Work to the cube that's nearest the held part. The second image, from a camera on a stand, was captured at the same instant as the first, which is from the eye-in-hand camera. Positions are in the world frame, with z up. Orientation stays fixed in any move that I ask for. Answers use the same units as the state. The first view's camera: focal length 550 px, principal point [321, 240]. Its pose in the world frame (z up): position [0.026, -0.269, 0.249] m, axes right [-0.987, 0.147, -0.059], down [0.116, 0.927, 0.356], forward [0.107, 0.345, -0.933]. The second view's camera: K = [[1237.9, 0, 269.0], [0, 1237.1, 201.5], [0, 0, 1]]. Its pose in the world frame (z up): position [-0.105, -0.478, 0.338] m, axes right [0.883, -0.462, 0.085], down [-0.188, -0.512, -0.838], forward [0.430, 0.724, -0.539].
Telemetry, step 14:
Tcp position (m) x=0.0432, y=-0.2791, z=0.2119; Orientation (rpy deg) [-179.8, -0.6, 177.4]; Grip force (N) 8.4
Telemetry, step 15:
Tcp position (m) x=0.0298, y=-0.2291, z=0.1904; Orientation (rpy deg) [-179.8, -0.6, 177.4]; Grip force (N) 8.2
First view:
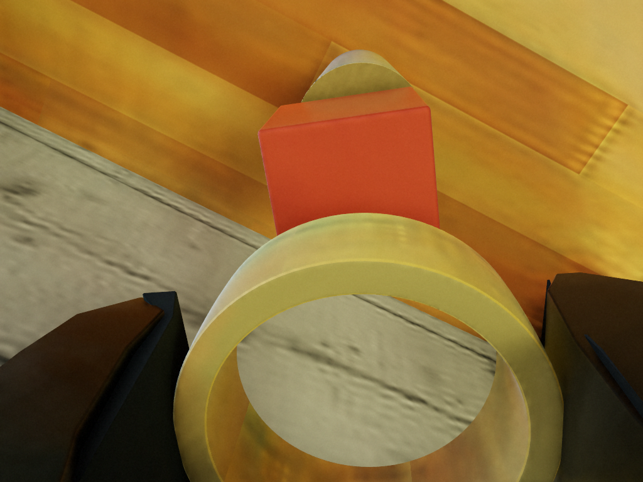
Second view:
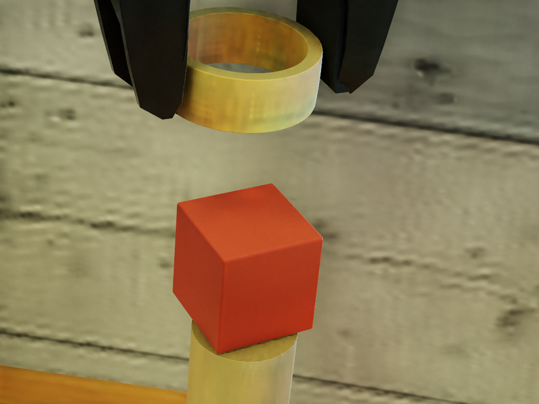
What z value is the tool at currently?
0.1904 m
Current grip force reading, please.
8.2 N
